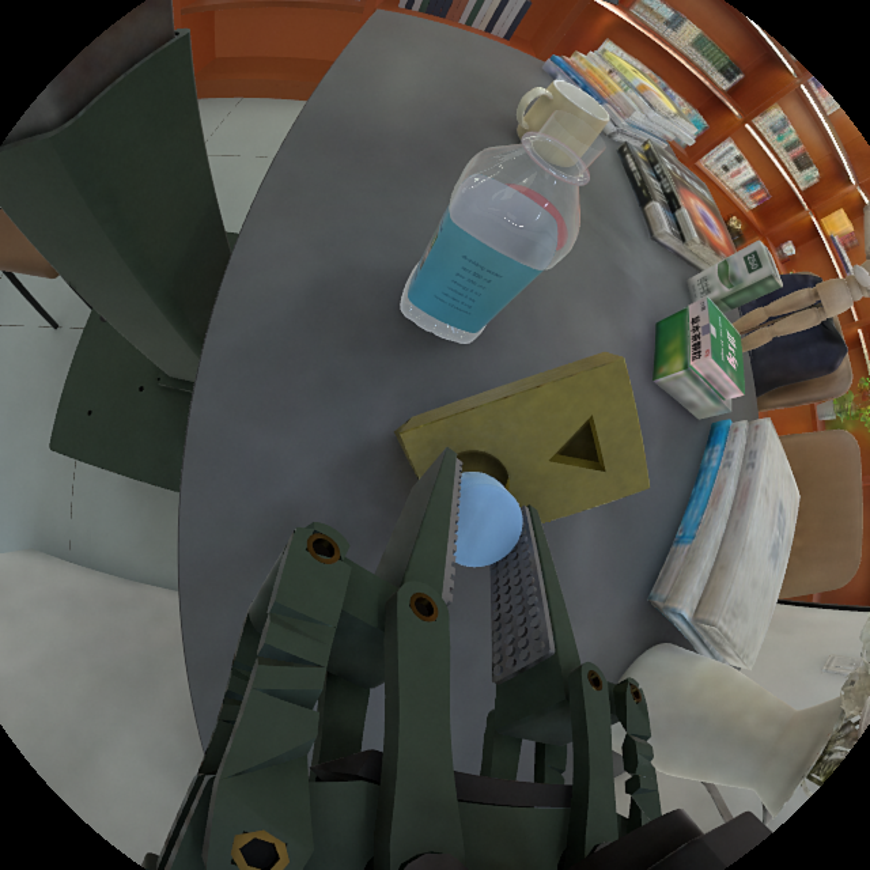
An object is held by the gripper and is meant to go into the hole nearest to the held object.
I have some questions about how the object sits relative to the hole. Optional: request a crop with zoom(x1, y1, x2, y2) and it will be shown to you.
zoom(390, 410, 560, 580)
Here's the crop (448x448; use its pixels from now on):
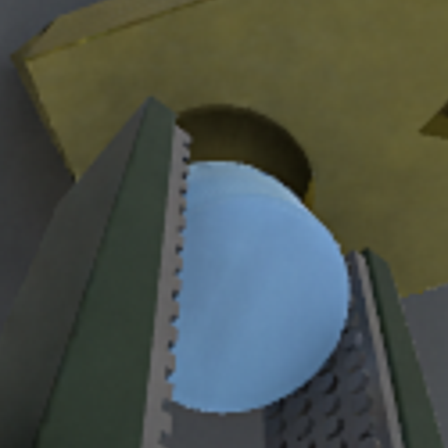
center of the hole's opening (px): [220, 193]
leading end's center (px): [210, 264]
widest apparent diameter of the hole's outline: 188 px
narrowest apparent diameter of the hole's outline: 169 px
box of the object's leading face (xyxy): [103, 160, 312, 361]
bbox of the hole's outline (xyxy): [126, 104, 314, 274]
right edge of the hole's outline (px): [313, 204]
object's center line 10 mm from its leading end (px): [224, 287]
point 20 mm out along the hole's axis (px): [212, 250]
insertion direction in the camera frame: [0.15, -0.31, 0.94]
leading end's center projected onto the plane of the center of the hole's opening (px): [219, 193]
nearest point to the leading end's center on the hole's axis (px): [210, 264]
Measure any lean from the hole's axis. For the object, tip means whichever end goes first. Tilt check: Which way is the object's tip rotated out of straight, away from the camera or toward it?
The tip is rotated 13° away from the camera.
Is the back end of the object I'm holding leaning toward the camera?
Yes.
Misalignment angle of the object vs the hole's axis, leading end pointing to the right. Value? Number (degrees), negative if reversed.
-14
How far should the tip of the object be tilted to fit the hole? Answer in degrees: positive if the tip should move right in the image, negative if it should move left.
+14°
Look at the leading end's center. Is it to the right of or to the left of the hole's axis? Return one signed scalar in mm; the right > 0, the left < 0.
0.0
